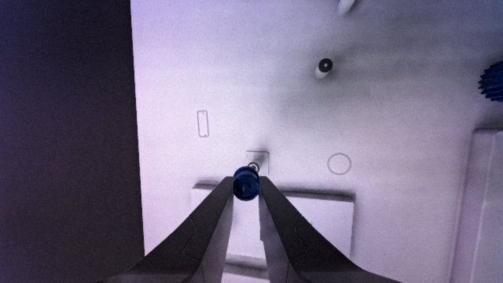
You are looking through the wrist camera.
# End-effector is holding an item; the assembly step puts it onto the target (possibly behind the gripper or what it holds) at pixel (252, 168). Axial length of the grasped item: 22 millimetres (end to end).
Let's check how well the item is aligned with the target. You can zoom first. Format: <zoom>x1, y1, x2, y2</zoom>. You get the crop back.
<zoom>200, 130, 300, 230</zoom>
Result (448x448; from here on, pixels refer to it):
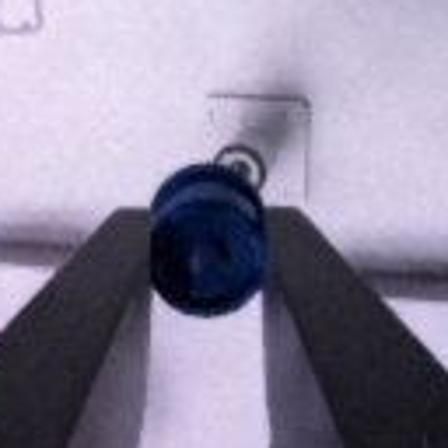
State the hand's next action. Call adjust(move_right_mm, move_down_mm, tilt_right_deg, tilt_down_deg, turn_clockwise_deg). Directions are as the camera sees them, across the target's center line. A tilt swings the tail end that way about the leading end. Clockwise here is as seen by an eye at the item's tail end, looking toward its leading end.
adjust(0.1, -0.5, -12, 0, 0)
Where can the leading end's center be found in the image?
(207, 218)
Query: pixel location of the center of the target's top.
(237, 174)
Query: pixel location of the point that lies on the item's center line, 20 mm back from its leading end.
(206, 277)
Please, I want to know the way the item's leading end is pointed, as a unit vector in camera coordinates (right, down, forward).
[-0.03, -0.11, 0.99]
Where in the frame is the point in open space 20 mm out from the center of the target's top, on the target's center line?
(208, 215)
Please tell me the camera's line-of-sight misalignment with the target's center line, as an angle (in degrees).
18°
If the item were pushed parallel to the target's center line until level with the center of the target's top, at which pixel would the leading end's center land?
(236, 177)
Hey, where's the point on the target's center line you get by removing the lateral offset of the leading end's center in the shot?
(208, 214)
